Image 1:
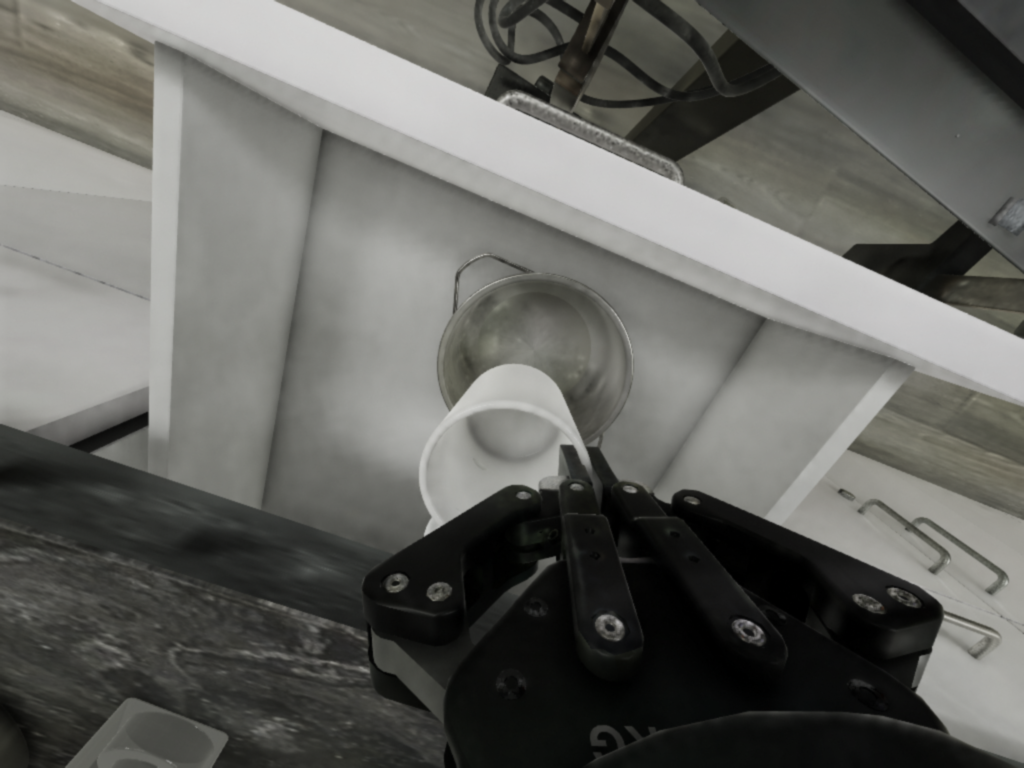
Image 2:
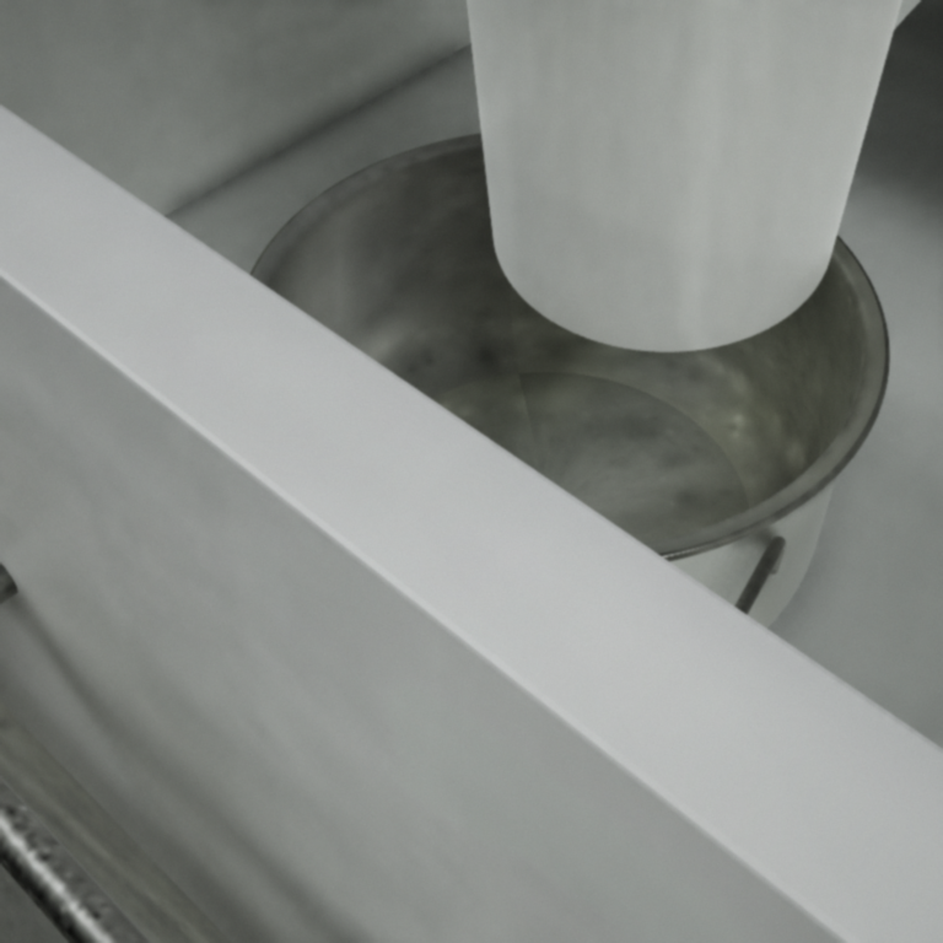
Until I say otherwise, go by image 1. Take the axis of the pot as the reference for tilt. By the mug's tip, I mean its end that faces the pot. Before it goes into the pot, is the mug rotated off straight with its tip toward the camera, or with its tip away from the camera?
It's rotated with its tip away from the camera.
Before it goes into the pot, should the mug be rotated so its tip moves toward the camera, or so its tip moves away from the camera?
It should be rotated so its tip moves toward the camera.
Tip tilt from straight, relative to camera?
5° away from the camera.
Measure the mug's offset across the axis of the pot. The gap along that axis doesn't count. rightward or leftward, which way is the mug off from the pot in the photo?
leftward
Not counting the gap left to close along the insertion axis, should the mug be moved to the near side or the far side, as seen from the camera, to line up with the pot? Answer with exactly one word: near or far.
near
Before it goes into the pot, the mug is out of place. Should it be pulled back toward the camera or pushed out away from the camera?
Pulled back
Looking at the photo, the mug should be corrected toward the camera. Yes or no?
Yes
